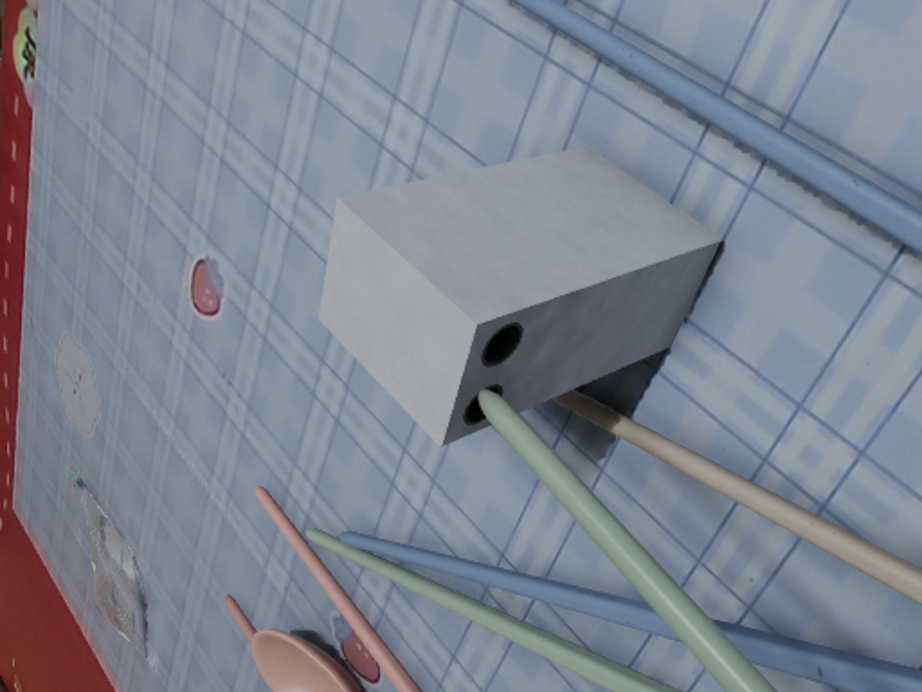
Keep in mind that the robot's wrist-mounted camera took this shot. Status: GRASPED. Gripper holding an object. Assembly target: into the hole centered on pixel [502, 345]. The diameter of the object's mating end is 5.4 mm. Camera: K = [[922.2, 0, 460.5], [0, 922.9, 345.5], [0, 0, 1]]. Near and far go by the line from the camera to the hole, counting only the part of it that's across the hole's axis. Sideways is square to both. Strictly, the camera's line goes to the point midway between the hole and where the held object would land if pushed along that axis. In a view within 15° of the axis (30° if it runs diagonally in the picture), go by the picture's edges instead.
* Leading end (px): [480, 391]
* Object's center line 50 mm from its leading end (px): [664, 595]
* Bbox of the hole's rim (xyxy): [484, 326, 519, 363]
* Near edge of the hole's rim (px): [494, 336]
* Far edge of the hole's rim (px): [510, 352]
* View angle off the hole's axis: 61°
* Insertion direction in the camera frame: [-0.62, -0.59, 0.52]
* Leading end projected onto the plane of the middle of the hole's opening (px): [475, 386]
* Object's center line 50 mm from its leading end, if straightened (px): [675, 579]
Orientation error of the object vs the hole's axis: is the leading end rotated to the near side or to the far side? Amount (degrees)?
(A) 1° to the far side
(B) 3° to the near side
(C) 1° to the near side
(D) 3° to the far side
B
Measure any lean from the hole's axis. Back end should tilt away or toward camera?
toward
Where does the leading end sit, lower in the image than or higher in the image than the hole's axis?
Lower
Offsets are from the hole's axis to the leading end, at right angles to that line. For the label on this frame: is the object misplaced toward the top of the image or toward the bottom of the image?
Bottom
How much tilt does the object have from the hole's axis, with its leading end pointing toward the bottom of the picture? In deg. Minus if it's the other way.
-4
